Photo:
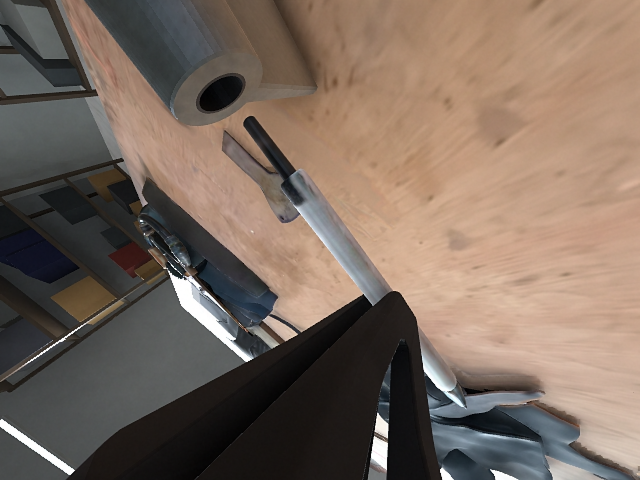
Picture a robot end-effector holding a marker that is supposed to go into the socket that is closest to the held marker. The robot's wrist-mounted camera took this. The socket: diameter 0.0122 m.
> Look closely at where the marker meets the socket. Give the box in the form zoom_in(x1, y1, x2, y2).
zoom_in(140, 40, 330, 230)
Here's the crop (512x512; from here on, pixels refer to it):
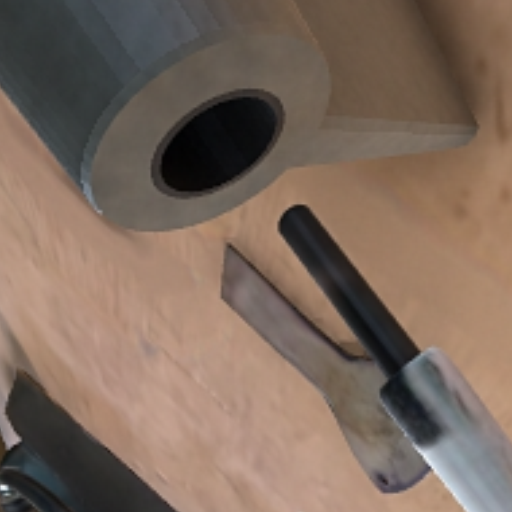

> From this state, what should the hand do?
Swing the marker's tail end 4° left and 3° farther from the camera, pivoting on its leading end. Shift the marker 2 mm left and 2 mm closer to the camera. Then slide it straight in.
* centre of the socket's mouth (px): (220, 148)
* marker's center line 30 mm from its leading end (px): (469, 451)
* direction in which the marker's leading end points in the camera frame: [-0.60, -0.76, -0.26]
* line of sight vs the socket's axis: 66°
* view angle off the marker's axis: 69°
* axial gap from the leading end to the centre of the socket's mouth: 7 mm
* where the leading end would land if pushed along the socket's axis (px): (244, 145)
